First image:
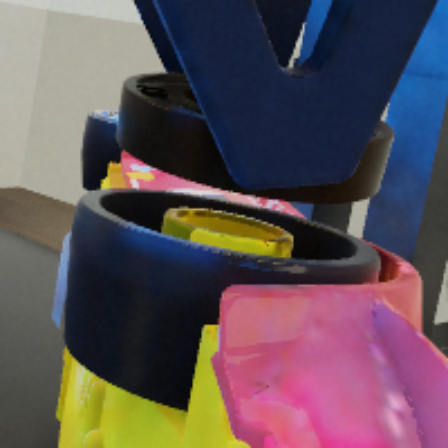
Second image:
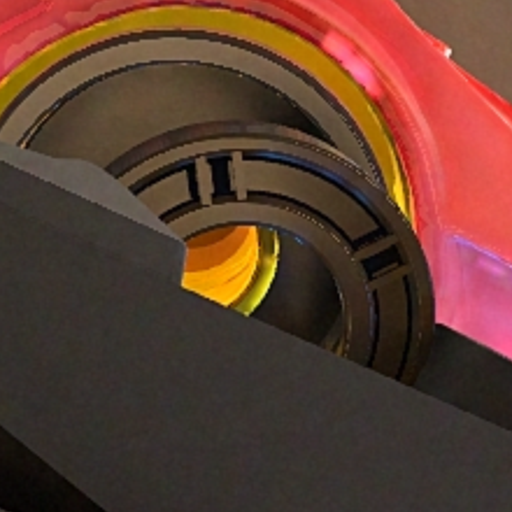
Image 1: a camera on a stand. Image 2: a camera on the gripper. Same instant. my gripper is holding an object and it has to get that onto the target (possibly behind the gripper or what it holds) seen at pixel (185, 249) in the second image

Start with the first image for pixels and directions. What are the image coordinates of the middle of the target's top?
[228, 223]
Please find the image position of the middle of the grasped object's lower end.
[243, 159]
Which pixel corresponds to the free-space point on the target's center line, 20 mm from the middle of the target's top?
[252, 97]
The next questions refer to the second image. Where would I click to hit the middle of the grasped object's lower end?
[231, 305]
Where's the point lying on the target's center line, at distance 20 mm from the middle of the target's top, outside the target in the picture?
[181, 288]
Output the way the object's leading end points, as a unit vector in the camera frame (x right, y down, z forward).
[-0.20, -0.31, 0.93]
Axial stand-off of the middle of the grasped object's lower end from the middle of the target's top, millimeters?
11 mm
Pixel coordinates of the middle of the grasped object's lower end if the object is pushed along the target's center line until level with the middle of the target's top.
[230, 283]
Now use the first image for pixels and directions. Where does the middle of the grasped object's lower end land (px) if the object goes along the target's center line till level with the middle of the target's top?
[230, 231]
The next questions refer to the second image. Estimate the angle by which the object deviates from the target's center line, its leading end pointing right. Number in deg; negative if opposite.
-6
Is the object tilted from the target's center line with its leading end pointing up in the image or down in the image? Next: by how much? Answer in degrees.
up, 4 degrees
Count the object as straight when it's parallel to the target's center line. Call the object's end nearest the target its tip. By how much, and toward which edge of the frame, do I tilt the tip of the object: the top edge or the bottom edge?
4° toward the bottom edge
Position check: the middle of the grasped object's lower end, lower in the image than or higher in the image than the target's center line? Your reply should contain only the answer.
lower
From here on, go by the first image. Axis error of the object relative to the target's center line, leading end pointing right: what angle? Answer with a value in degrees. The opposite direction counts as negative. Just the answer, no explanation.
-1
